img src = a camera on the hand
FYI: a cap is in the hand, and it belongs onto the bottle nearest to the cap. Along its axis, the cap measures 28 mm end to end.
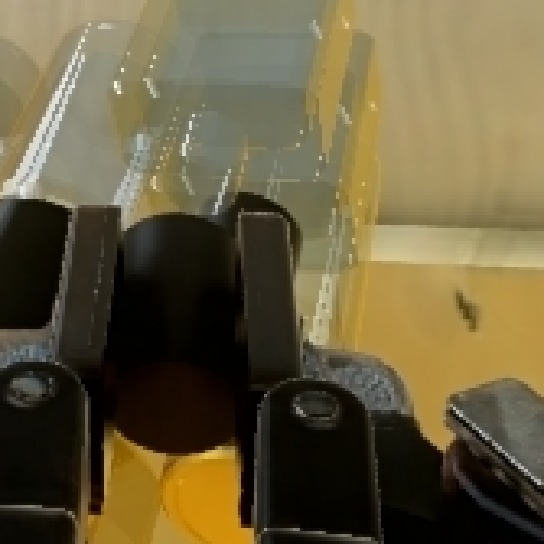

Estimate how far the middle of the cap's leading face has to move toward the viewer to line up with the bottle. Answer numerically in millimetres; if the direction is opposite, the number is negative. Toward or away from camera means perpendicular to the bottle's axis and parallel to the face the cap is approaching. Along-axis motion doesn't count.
0.0
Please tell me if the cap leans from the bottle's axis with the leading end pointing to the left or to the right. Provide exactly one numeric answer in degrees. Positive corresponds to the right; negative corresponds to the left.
-11.2
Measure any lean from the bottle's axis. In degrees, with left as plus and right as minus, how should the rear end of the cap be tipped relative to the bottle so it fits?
+11.2°
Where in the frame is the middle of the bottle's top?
(198, 185)
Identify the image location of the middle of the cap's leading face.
(177, 260)
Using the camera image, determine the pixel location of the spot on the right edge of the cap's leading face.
(240, 272)
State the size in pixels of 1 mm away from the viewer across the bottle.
4.6
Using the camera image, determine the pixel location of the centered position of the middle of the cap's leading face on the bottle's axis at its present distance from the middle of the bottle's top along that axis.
(175, 259)
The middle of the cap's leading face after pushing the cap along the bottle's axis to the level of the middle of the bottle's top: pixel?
(200, 185)
